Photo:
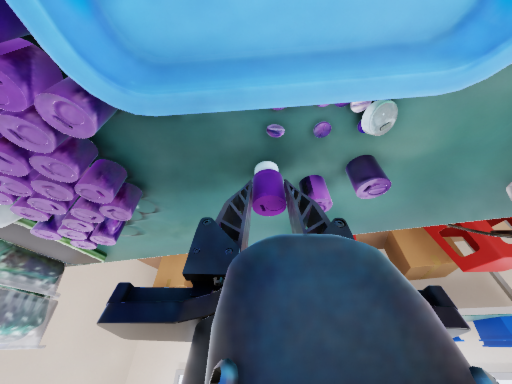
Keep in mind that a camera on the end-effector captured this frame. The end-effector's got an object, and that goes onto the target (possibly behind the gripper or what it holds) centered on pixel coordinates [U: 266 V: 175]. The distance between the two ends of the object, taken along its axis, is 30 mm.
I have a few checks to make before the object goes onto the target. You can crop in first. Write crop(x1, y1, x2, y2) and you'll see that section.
crop(210, 130, 310, 230)
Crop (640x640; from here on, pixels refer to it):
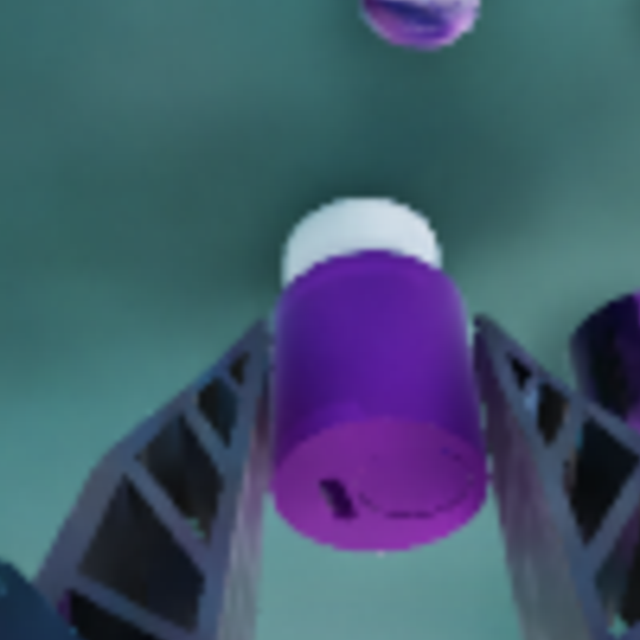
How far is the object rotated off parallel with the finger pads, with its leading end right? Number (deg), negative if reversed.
-1
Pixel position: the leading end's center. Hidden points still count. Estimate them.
[368, 321]
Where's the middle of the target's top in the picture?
[363, 292]
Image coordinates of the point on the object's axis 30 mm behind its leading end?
[380, 490]
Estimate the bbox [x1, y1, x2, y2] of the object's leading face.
[272, 248, 465, 387]
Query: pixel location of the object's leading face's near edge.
[363, 248]
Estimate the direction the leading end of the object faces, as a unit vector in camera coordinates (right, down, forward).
[-0.01, -0.74, 0.67]
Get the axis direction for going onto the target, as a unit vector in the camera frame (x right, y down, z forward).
[-0.01, -0.77, 0.64]
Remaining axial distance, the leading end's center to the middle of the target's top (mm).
8.4 mm
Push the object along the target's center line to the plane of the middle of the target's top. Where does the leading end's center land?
[365, 279]
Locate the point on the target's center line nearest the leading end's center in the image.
[366, 333]
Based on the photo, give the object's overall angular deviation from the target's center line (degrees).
2°
